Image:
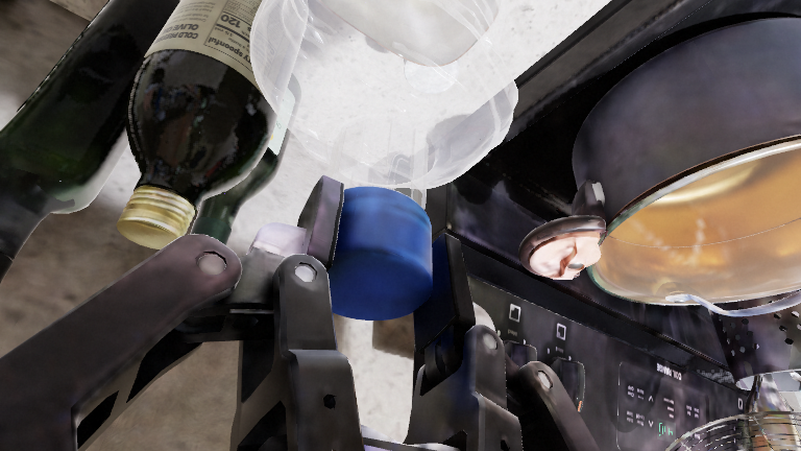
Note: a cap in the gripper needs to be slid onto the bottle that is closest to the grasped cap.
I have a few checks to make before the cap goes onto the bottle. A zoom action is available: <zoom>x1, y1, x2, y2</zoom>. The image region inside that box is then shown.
<zoom>260, 100, 490, 330</zoom>
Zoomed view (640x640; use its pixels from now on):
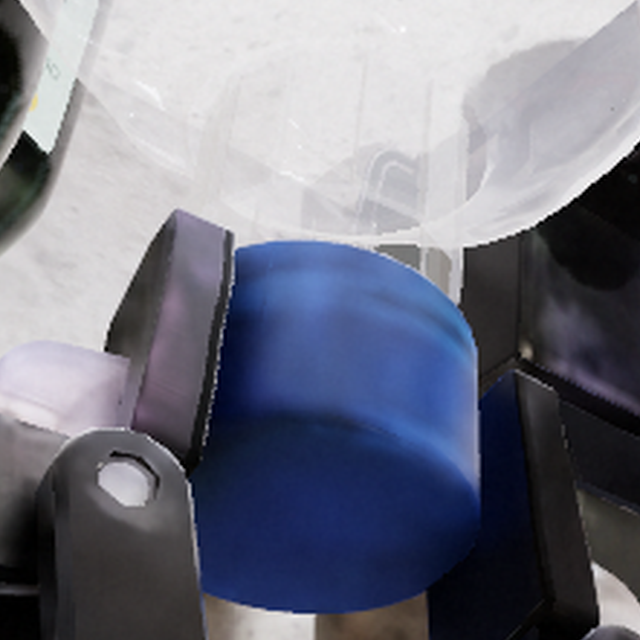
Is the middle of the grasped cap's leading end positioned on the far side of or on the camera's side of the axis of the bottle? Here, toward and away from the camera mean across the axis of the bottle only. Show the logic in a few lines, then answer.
Leading end at (315, 355), bottle at (322, 274)
Gap along the axis ≈ 7.3 mm
Pushed straight on, it lands at (321, 308)
Its miss has a component of 34.2 px away from the camera
Scale that way ≈ 4.41 px/mm
Offset = 34.2 / 4.41 = 7.8 mm
Final answer: Far side
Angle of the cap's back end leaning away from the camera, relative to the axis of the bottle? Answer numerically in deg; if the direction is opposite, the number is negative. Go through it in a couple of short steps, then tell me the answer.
If it were straight, the cap would be seen about 58° from end-on
It's seen about 48° from end-on
Its back end leans 58 - 48 = 10° towards the camera, so its leading end points away from the camera
Final answer: -10
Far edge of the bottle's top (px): (312, 349)
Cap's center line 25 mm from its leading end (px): (295, 517)
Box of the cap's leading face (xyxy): [154, 233, 477, 453]
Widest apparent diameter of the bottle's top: 283 px
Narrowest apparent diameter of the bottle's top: 167 px
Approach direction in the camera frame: [0.07, -0.84, 0.53]
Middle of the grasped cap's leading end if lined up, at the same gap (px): (316, 321)
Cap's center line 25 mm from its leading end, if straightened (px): (293, 535)
